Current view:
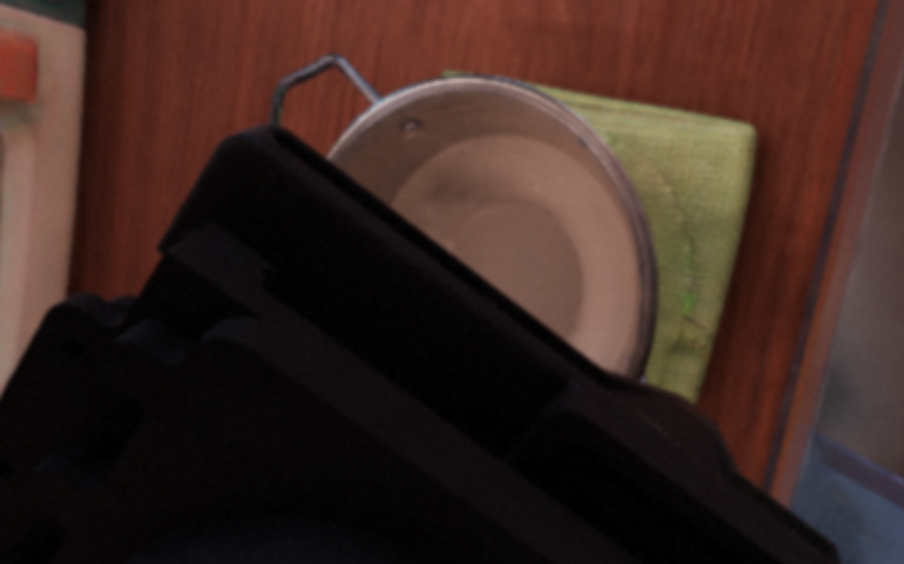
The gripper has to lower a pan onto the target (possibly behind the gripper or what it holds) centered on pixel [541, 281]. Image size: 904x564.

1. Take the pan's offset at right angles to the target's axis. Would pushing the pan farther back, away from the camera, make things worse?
No
